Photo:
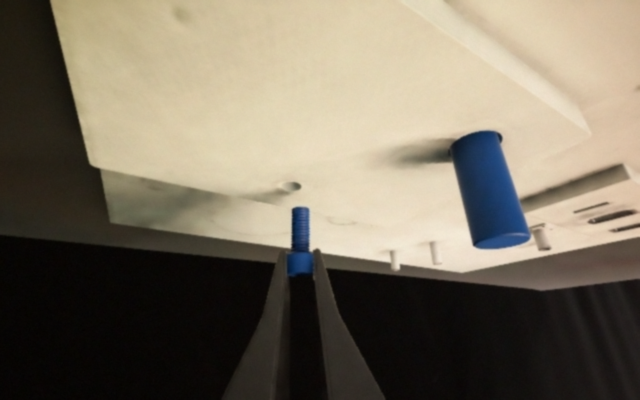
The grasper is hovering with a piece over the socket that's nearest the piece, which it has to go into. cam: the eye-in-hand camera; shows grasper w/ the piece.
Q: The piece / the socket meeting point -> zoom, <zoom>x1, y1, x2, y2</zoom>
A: <zoom>220, 160, 350, 290</zoom>
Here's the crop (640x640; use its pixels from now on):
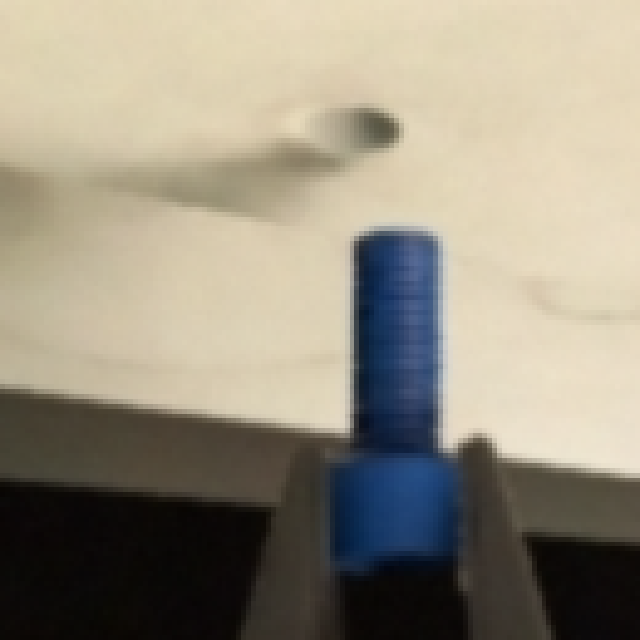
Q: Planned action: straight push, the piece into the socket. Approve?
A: No. Tilt the piece's tail end 4 degrees towards the camera, pivoting on its leading end. Move the piece 4.5 mm left and 2.2 mm towards the camera. Then guide it straight in.
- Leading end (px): (397, 244)
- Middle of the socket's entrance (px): (350, 132)
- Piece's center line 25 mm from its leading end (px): (395, 529)
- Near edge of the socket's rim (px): (350, 108)
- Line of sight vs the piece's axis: 70 degrees
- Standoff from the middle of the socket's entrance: 10.0 mm
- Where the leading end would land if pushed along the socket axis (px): (399, 144)
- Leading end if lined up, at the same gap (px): (347, 233)
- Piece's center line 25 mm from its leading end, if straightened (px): (392, 525)
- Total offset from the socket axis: 5.0 mm
